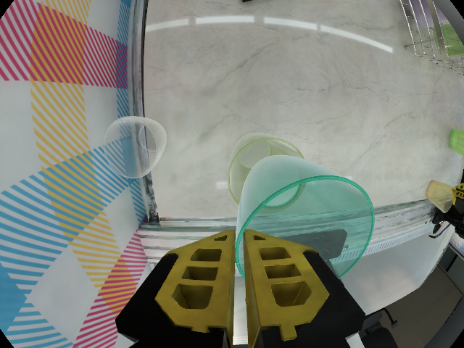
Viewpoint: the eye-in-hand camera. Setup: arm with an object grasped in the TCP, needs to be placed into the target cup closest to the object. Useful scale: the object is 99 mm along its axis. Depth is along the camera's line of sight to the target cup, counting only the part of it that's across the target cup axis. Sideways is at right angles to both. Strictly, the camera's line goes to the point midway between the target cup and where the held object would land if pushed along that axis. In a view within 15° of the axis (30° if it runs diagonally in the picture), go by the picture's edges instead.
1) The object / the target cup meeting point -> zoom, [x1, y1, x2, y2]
[200, 130, 390, 320]
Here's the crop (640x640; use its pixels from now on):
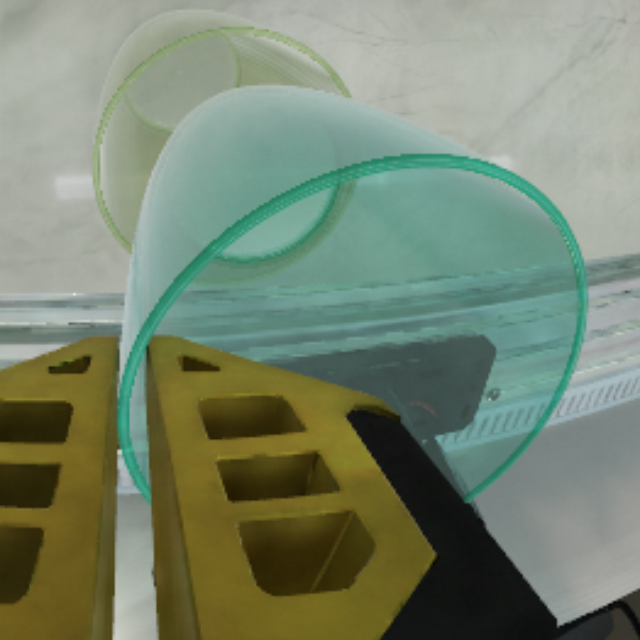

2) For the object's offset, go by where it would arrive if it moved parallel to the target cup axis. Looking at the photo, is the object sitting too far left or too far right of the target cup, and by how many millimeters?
Too far right, 3 mm
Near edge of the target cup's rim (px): (165, 54)
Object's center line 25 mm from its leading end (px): (271, 210)
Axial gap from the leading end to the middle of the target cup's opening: 3 mm
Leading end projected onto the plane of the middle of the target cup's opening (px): (248, 172)

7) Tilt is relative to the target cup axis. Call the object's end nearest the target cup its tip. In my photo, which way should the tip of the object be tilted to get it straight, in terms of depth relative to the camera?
Toward the camera
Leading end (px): (251, 176)
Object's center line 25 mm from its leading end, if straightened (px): (274, 214)
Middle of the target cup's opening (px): (233, 167)

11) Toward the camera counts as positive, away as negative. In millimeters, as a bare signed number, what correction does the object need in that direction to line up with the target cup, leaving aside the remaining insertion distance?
4

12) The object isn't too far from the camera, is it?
Yes, it is.
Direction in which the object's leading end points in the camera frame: [0.01, -0.30, 0.95]
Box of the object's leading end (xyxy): [158, 84, 338, 259]
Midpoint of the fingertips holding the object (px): (131, 360)
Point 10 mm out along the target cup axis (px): (240, 181)
